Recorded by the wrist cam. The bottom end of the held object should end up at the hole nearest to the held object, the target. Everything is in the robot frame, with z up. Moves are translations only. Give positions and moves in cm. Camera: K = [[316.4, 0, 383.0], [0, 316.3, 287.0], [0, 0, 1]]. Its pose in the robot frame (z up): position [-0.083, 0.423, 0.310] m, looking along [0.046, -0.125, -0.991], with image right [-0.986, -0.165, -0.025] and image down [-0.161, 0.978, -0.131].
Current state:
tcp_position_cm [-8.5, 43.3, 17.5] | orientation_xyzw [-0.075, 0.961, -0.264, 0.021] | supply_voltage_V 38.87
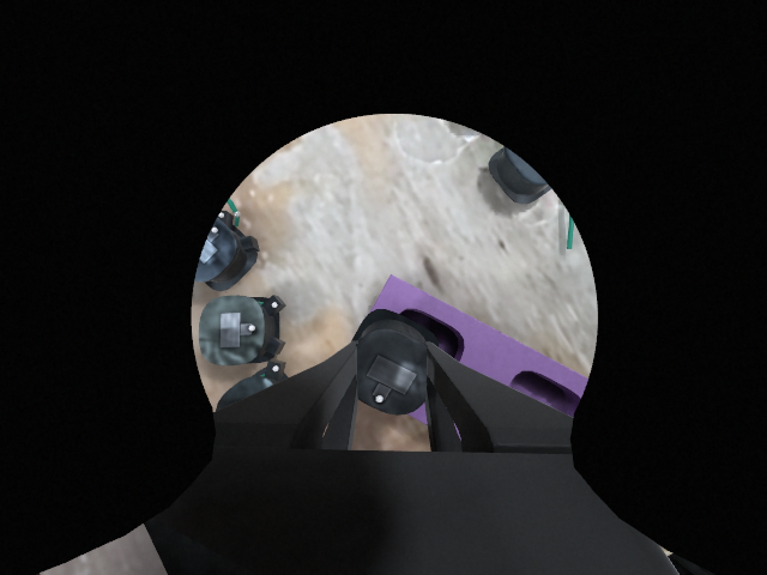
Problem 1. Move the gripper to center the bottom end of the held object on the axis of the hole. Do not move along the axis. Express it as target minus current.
[-1.4, -0.2, 0.0]

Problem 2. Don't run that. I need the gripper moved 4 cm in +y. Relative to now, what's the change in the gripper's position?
[0.0, 4.0, 0.0]
